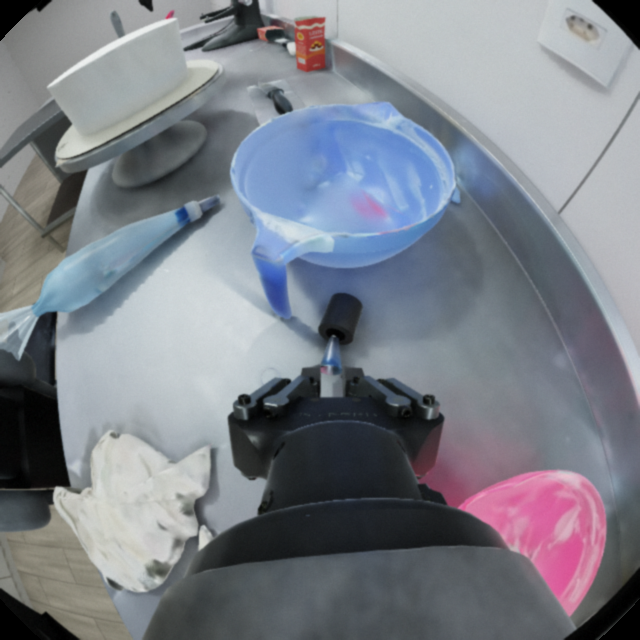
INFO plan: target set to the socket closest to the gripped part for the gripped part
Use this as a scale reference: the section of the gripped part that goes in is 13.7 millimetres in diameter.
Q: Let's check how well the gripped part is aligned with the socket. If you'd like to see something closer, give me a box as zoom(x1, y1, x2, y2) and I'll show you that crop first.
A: zoom(270, 310, 370, 410)
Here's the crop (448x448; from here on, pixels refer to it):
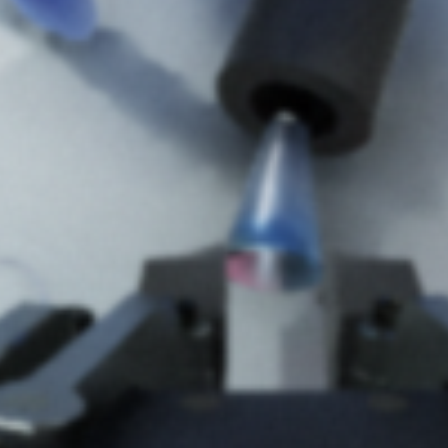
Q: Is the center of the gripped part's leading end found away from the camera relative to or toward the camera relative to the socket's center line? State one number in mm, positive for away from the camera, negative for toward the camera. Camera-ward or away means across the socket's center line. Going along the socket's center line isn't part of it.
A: 0
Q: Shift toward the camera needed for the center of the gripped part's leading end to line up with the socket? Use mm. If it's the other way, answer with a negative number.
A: 0
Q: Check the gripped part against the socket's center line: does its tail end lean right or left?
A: right
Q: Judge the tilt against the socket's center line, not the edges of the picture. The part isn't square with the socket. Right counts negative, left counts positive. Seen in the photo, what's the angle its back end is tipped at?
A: -11.6°
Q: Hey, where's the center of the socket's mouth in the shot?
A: [293, 110]
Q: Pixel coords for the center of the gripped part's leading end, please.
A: [288, 118]
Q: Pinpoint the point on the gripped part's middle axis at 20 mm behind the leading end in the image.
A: [277, 216]
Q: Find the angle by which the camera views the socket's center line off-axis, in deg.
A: 58.8
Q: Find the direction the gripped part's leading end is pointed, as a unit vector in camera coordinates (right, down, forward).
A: [0.12, -0.83, 0.55]
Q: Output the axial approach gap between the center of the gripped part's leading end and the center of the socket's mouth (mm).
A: 2
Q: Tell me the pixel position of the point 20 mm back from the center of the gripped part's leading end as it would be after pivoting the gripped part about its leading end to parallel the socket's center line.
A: [254, 210]
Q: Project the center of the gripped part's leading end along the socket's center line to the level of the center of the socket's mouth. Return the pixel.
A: [291, 110]
